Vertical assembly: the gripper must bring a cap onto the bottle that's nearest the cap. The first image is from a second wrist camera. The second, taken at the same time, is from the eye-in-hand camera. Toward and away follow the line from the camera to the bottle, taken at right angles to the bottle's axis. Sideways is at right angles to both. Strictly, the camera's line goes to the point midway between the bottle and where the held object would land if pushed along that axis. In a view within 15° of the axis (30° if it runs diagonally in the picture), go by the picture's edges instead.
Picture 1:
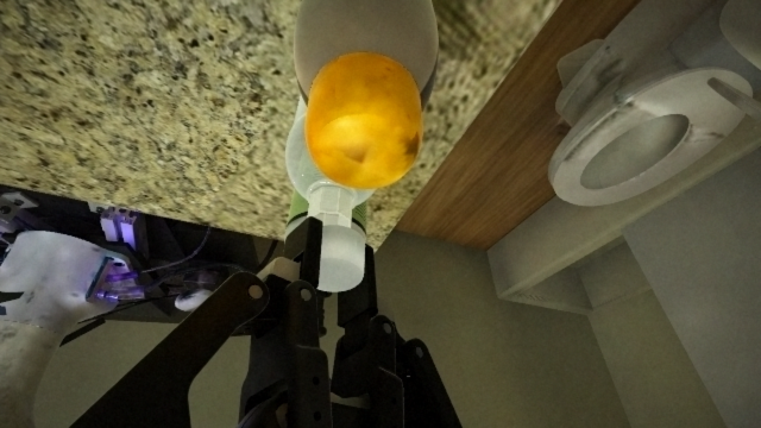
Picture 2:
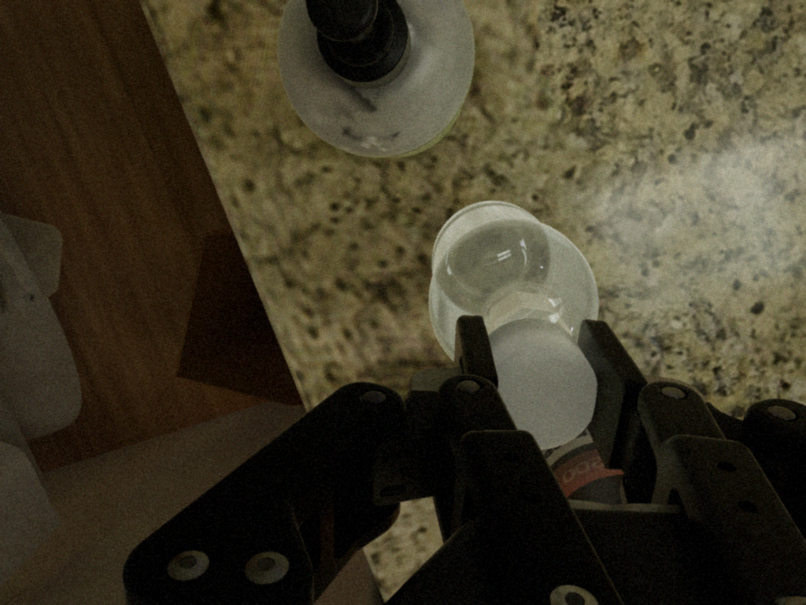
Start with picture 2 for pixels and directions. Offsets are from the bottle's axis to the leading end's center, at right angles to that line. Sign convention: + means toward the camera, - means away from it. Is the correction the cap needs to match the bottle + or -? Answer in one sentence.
The correction is +.
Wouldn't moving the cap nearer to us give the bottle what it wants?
Yes
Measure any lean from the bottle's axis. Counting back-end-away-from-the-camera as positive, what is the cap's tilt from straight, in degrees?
4.8 degrees
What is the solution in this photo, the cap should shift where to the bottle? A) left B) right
B
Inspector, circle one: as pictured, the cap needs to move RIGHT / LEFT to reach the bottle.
Right
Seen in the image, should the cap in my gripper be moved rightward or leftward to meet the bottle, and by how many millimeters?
Rightward, 3.8 mm
